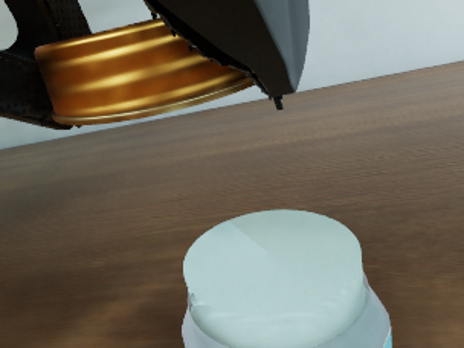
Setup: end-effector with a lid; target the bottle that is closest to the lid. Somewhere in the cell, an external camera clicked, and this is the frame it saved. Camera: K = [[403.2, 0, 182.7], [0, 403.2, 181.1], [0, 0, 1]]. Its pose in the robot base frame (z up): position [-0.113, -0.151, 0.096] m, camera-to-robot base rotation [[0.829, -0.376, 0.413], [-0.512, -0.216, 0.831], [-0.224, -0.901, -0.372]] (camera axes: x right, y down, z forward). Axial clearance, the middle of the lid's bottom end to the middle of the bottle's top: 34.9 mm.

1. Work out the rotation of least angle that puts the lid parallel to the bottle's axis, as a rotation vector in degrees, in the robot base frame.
[-1, 0, 0]

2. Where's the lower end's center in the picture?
(165, 88)

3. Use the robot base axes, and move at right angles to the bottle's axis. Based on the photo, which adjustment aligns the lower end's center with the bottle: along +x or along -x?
+x

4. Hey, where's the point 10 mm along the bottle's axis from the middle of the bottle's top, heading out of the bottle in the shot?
(259, 207)

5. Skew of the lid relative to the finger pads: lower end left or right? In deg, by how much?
0.5° left

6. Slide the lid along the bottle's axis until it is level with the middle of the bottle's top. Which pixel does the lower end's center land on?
(205, 252)

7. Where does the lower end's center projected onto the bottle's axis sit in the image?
(236, 75)

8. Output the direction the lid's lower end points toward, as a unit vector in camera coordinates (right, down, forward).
[0.21, 0.90, 0.39]

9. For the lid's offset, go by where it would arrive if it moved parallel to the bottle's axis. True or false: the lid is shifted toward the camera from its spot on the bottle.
False

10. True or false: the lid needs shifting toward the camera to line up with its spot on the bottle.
True

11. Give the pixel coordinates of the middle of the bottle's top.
(267, 252)

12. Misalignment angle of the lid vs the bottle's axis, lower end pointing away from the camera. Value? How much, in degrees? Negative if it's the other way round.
+0.8

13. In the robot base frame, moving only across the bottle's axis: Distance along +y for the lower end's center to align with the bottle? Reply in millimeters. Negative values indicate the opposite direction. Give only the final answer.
-9.8

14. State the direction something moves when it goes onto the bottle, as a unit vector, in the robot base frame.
[0.00, 0.00, -1.00]

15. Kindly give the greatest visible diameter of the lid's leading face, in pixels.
235

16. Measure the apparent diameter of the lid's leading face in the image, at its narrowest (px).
41

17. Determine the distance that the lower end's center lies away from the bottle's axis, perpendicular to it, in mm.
12.8
